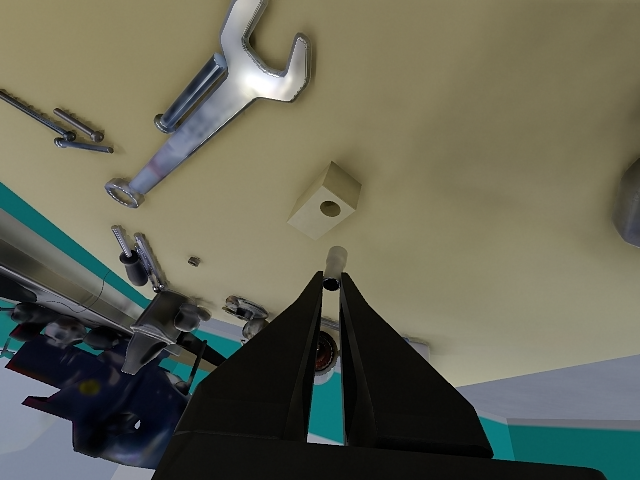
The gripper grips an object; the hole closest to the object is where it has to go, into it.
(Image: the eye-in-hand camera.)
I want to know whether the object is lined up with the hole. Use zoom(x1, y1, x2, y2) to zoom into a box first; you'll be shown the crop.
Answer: zoom(240, 150, 410, 320)
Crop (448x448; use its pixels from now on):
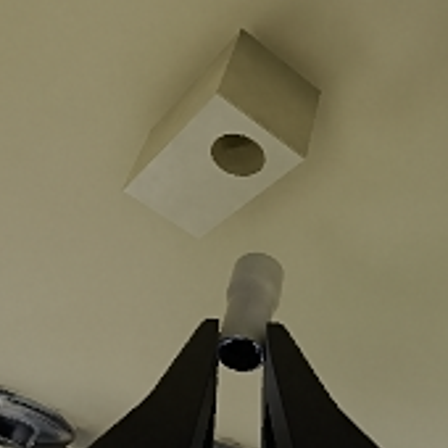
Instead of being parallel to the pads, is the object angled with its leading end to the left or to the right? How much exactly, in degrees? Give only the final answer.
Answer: right, 8°
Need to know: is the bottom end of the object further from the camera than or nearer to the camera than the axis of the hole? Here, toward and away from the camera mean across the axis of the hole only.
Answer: further
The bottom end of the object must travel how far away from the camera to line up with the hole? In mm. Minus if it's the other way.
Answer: -18
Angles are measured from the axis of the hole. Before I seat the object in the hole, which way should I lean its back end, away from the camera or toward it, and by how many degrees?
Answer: Away from the camera, by 15 degrees.
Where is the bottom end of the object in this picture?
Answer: (258, 272)
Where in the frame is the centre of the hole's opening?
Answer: (237, 155)
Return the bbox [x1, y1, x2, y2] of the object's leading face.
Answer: [233, 251, 284, 292]
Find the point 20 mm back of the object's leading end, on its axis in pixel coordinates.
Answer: (244, 336)
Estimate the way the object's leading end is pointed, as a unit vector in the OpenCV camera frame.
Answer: [0.20, -0.57, 0.80]
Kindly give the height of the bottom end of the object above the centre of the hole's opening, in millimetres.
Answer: 15 mm
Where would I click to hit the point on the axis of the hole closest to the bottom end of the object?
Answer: (221, 205)
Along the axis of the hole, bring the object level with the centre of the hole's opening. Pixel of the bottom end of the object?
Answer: (270, 222)
